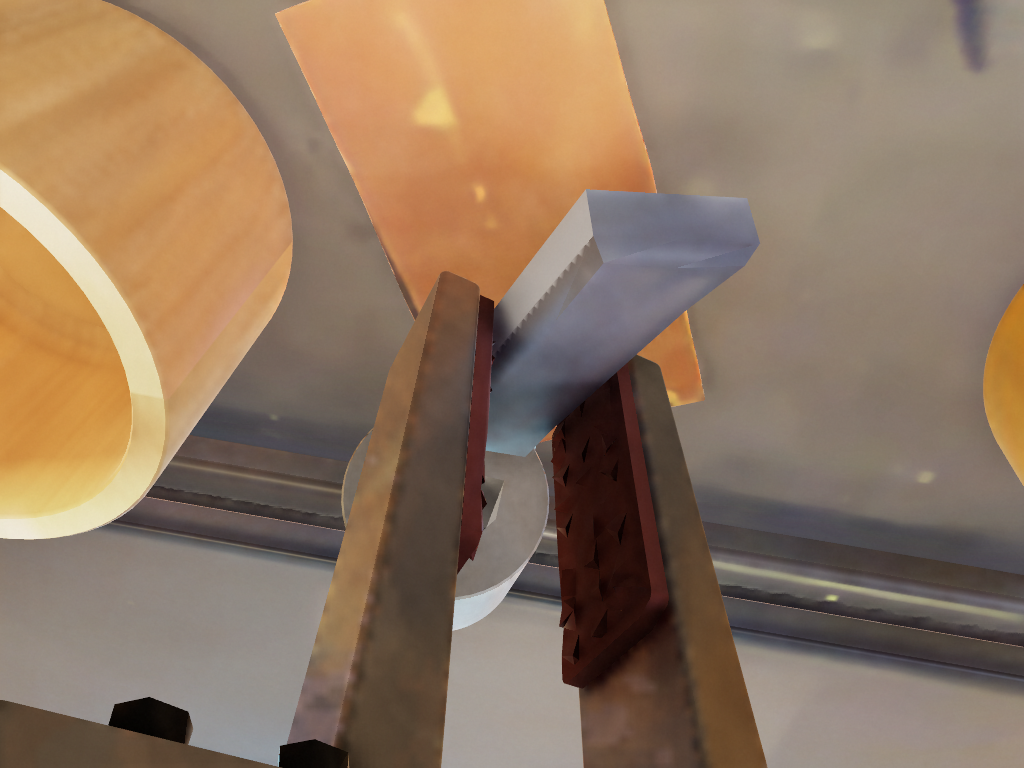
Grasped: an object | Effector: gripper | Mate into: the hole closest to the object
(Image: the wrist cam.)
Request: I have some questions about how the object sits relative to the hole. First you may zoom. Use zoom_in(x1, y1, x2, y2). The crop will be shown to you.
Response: zoom_in(260, 130, 690, 560)
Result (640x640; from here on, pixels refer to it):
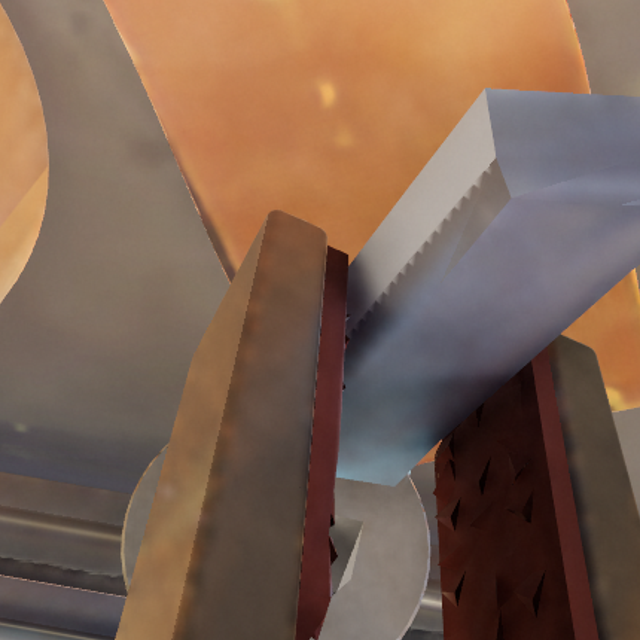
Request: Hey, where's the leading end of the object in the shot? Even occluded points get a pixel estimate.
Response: (323, 448)
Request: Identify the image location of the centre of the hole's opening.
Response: (278, 541)
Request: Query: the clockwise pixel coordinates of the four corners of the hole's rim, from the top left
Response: (212, 485), (363, 521), (346, 598), (190, 561)
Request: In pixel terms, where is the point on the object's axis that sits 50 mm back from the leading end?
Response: (619, 137)
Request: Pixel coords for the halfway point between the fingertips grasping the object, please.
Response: (394, 357)
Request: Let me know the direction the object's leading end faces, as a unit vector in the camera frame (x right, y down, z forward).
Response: [-0.43, 0.46, 0.77]
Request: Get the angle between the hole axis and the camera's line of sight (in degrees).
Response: 18°
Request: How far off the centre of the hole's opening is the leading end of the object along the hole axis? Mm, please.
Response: 20.1 mm
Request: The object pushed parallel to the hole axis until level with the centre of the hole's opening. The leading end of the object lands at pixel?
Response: (307, 513)
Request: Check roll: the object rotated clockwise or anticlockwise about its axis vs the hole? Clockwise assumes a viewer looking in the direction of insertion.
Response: anticlockwise
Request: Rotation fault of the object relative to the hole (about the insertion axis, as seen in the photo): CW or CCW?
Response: CCW
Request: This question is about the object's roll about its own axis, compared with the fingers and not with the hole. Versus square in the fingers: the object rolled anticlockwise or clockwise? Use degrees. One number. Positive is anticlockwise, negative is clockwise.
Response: 15
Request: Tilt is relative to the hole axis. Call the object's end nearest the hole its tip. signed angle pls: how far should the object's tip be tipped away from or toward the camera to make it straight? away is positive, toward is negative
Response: +8°
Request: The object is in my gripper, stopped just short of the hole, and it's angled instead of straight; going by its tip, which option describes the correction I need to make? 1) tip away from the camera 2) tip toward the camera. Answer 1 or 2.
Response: 1
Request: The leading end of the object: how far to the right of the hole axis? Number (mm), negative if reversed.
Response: 2.6
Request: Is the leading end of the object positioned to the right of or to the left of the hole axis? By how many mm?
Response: right, 2.6 mm
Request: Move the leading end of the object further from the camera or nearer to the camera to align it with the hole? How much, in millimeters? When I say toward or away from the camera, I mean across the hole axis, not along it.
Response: nearer, 4.0 mm
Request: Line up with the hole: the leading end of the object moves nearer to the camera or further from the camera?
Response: nearer
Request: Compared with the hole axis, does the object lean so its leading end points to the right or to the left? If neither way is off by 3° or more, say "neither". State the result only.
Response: left
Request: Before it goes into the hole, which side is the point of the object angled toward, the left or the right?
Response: It's angled toward the left.
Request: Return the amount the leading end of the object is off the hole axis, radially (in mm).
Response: 4.8 mm
